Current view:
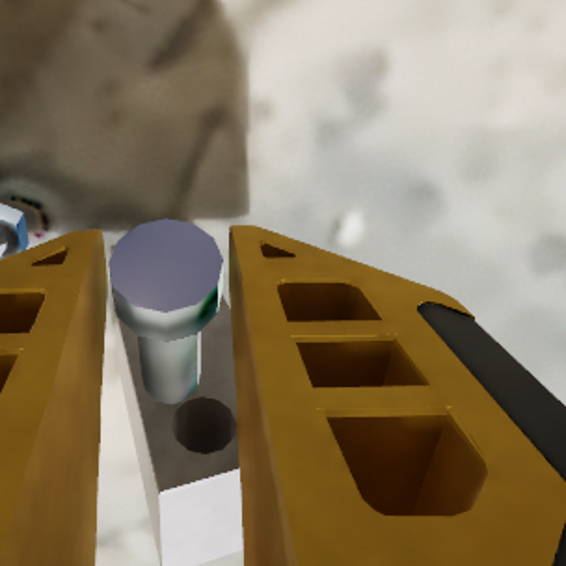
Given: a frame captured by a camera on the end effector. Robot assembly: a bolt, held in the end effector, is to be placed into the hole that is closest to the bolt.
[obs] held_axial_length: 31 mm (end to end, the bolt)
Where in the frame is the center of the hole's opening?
[203, 423]
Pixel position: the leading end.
[170, 374]
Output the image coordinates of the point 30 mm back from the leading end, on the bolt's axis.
[166, 265]
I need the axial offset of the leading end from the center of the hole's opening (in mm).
14 mm
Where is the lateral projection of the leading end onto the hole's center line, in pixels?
[203, 365]
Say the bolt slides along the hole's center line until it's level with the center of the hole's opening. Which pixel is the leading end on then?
[173, 433]
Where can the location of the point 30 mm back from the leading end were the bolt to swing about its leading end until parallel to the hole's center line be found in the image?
[165, 230]
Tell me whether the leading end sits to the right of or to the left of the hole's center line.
left
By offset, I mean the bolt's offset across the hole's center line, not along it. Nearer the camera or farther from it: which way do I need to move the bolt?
Farther from it.
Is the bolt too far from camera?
No
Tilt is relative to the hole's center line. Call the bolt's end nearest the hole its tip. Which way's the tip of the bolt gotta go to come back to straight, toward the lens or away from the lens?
Toward
